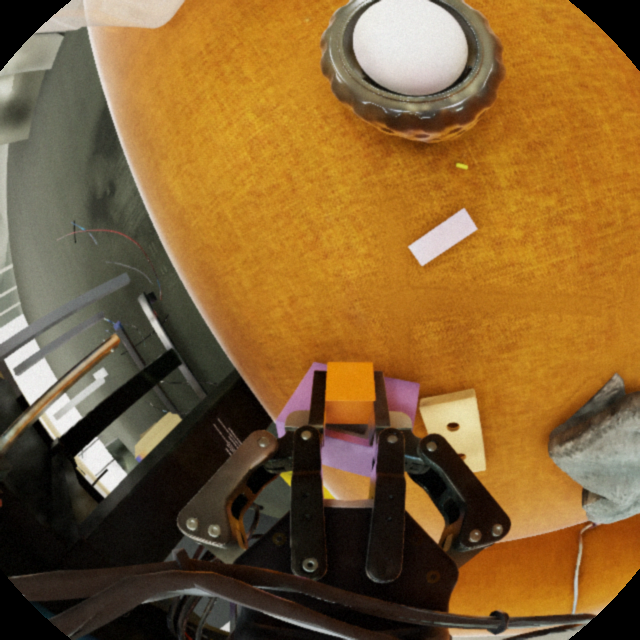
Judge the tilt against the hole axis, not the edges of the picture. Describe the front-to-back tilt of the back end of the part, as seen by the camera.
Leaning toward the camera
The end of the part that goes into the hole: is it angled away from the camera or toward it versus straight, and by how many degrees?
Away from the camera, 12°
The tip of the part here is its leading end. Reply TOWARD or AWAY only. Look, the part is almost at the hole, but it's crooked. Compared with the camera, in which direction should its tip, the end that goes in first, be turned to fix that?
TOWARD
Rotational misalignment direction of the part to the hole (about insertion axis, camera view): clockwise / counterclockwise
counterclockwise
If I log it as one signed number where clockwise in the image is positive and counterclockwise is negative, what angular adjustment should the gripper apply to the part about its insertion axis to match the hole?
17°
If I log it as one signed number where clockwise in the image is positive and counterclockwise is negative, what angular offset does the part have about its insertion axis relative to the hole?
-17°
